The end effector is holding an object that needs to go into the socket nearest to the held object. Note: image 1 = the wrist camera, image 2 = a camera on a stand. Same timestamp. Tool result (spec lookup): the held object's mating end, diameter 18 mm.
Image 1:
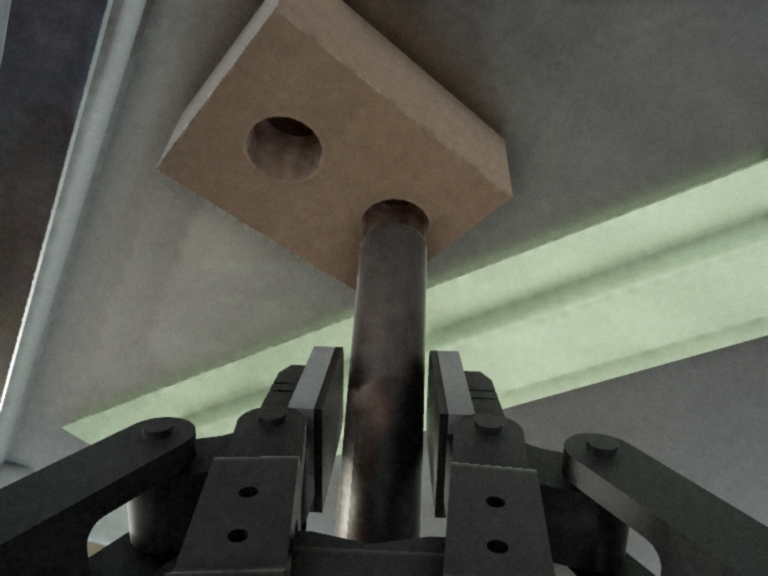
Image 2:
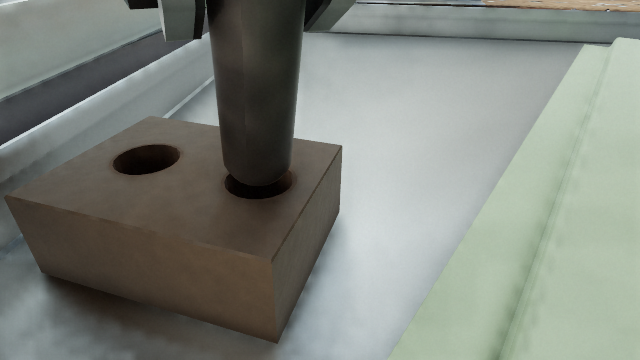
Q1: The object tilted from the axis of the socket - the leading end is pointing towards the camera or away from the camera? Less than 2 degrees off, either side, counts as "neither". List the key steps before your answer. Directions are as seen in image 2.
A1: If it were straight, the object would be seen about 61° from end-on
It's seen about 44° from end-on
Its rear end leans 61 - 44 = 17° towards the camera, so its leading end points away from the camera
So: Away
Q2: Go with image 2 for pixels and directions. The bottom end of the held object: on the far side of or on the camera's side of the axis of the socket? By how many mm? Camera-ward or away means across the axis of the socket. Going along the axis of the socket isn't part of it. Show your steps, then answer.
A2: Image 2: leading end at (257, 165), socket at (259, 179)
Image 1: leading end at (393, 237), socket at (395, 226)
Let g be the gap along the axis, d the offset away from image 2's camera, and s the offset to the right in image 2
s ≈ -0.1 mm
In image 2 it looks 3.9 mm out along the axis: 0.85 g + 0.52 d = 3.9
In image 1 it looks 3.0 mm out along the axis: 0.65 g - 0.74 d + 0.15 s = 3.0
Solving: g = 4.6 mm, d = 0.0 mm
So: 0.0 mm
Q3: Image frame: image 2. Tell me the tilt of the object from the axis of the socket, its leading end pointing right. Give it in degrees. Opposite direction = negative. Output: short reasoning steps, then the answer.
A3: Leading end at (257, 165)
30 mm back along its center line: (257, 66)
If it were straight, that would be at (248, 51)
The difference has a component of 7.4 px right
At about 4.58 px/mm, that's 7.4 / 4.58 = 1.6 mm
Its rear end leans asin(1.6 / 30) = 3° that way, so its leading end points left
So: -3
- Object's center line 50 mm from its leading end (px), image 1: (384, 418)
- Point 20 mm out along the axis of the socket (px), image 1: (392, 277)
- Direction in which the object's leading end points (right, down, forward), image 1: [0.05, -0.89, 0.46]
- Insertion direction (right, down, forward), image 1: [0.05, -0.72, 0.69]
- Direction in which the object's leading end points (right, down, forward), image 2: [-0.11, 0.67, 0.73]
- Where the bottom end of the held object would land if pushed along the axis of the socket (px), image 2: (259, 179)
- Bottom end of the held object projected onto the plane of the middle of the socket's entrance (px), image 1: (394, 226)
